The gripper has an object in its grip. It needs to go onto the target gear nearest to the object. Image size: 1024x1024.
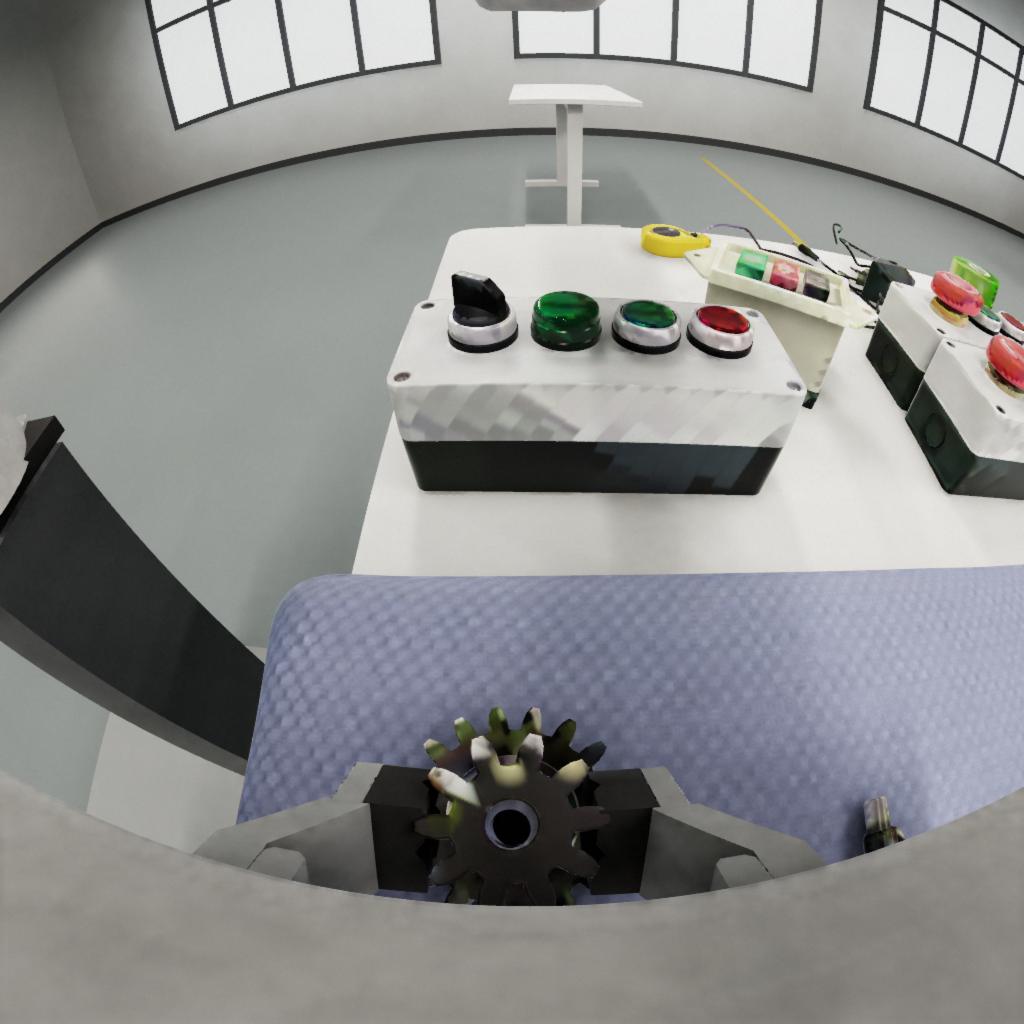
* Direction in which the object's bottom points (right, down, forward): [-0.01, 0.60, 0.80]

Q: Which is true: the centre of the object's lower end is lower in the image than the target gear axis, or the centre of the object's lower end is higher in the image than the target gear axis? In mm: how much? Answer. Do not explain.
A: Lower, 2.7 mm

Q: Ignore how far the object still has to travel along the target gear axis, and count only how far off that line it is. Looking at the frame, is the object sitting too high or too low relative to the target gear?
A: Too low
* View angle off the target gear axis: 5.1°
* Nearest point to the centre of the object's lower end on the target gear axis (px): (511, 815)
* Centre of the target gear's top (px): (512, 816)
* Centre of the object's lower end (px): (509, 828)
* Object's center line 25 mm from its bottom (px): (511, 824)

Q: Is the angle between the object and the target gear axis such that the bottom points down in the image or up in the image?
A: Up

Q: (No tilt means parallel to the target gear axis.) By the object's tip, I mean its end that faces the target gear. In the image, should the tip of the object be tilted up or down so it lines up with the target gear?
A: down

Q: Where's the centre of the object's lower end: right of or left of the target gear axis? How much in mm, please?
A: Left, 0.3 mm
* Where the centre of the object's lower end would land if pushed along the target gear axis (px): (510, 829)

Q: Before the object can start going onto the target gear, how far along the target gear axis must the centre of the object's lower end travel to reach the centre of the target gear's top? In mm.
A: Can't tell exactly from nearly end-on: roughly 0 to 7 mm. A look from the side would settle it.

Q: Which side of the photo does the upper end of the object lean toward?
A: The right.

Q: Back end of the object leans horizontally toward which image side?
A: Right
